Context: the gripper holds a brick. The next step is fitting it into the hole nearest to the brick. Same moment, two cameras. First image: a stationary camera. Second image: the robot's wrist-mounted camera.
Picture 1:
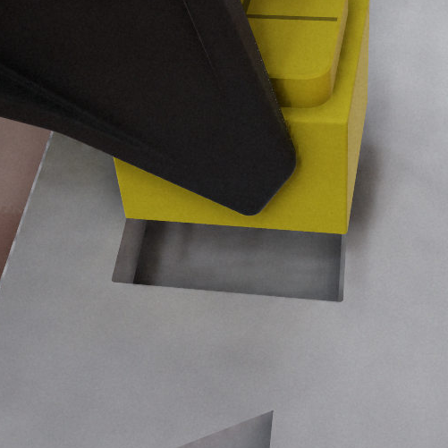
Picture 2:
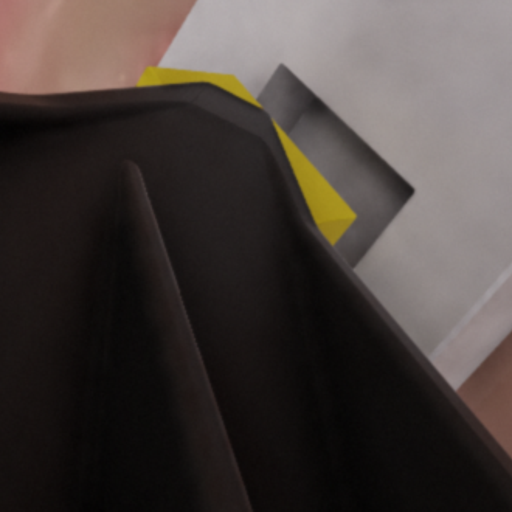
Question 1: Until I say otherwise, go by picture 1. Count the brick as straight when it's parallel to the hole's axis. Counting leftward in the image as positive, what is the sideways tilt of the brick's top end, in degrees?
4°

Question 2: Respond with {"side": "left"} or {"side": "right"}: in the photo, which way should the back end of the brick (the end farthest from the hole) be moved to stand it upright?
{"side": "right"}

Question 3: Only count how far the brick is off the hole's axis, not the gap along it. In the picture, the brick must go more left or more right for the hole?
More left

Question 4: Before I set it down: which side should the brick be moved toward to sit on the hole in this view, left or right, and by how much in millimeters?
Left, 2 millimeters

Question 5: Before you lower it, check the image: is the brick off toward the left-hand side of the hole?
No

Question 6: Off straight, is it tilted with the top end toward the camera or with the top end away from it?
Top away

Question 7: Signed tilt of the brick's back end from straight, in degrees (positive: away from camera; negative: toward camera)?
+6°

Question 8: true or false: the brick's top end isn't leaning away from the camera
false

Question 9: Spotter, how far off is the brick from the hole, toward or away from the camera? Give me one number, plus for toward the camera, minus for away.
-4 mm

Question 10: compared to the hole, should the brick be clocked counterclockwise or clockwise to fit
counterclockwise

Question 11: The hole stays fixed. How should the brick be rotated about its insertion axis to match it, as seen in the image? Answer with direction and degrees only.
counterclockwise 4 degrees
